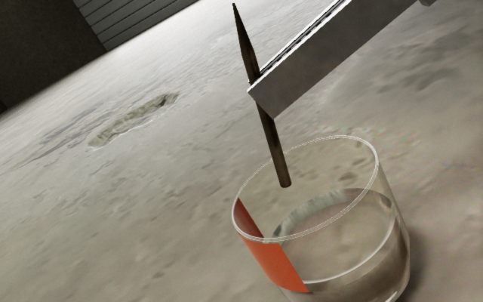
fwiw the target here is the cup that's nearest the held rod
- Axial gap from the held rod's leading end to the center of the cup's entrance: 1 mm
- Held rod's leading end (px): (286, 185)
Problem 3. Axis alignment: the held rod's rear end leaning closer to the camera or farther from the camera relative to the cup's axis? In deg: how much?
0 degrees
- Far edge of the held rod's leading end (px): (284, 182)
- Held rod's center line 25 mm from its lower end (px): (268, 124)
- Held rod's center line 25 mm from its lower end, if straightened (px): (255, 130)
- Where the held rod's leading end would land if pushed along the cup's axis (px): (287, 187)
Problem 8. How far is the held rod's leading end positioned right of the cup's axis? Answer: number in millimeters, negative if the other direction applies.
-5
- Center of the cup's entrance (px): (299, 181)
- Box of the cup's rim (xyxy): [233, 137, 374, 237]
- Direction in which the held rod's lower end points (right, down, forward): [0.29, 0.88, 0.39]
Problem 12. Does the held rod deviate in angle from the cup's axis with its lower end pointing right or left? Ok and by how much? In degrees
12 degrees left
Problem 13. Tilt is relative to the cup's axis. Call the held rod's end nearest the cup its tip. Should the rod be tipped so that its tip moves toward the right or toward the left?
Its tip should move toward the right.
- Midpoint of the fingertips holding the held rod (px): (262, 96)
